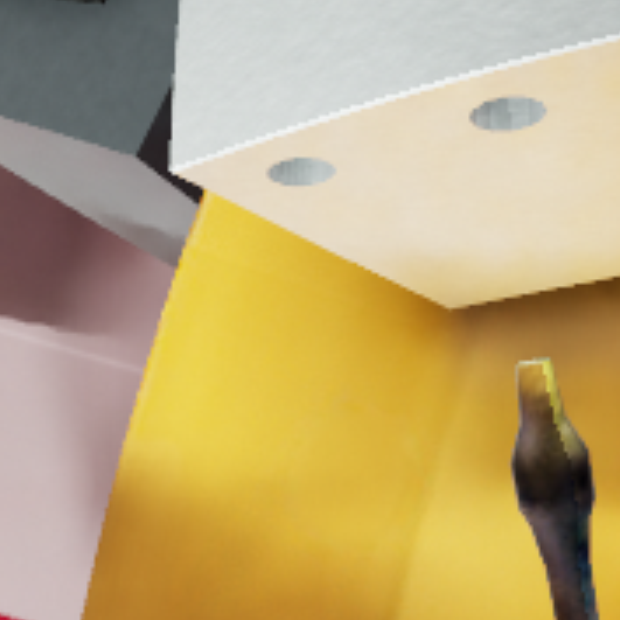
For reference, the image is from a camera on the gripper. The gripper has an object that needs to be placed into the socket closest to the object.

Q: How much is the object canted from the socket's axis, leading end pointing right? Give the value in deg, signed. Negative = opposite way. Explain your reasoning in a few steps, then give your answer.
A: Leading end at (533, 361)
20 mm back along its center line: (562, 534)
If it were straight, that would be at (553, 543)
The difference has a component of 10.1 px right
At about 9.03 px/mm, that's 10.1 / 9.03 = 1.1 mm
Its tail end leans asin(1.1 / 20) = 3° that way, so its leading end points left
So: -3
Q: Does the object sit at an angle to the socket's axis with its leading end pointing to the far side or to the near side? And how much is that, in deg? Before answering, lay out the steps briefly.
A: If it were straight, the object would be seen about 79° from end-on
It's seen about 96° from end-on
Its tail end leans 96 - 79 = 17° to the far side, so its leading end points to the near side
So: Near side, 17°
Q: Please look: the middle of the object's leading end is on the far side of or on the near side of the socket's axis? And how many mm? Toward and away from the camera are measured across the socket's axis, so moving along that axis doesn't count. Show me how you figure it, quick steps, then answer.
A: Leading end at (533, 361), socket at (508, 114)
Gap along the axis ≈ 31.4 mm
Pushed straight in, it lands at (505, 106)
Its miss has a component of 7.8 px to the near side
Scale that way ≈ 3.72 px/mm
Offset = 7.8 / 3.72 = 2.1 mm
So: Near side, 2.1 mm
